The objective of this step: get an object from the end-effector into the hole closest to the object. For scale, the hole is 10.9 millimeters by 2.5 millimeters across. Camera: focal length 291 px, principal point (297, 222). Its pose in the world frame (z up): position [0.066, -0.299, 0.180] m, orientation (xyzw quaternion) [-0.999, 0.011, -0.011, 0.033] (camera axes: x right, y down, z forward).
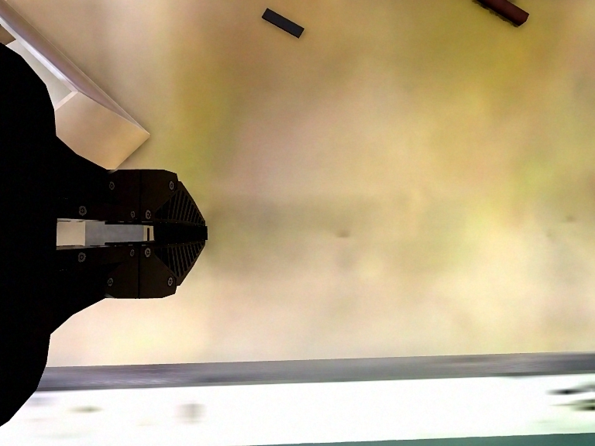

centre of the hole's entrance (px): (148, 236)
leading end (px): (153, 233)
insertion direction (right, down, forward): [-1.00, 0.02, -0.02]
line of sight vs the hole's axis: 64.1°
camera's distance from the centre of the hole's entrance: 23.5 cm
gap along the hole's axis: 5 mm

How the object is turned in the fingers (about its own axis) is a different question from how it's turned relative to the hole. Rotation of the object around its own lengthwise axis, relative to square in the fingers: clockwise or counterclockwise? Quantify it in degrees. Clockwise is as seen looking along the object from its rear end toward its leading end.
Unclear from this view: somewhere between 2.0° clockwise and 32.0° counterclockwise. I'd look again from closer, or from another side.

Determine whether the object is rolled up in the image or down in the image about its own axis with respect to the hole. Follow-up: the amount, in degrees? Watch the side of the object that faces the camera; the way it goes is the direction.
Unclear from this view: probably between 0.0° and 34.0° down. I'd look again from closer, or from another side.

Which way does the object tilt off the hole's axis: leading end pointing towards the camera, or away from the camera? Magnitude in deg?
away, 0.9°

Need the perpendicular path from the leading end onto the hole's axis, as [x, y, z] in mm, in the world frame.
[0.0, -2.5, -2.5]

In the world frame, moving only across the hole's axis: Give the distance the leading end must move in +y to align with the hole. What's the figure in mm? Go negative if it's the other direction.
-2

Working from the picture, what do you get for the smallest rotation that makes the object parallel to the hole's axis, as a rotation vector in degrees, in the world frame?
[0, 1, 1]

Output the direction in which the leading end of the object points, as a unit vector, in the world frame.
[-1.00, 0.02, -0.01]
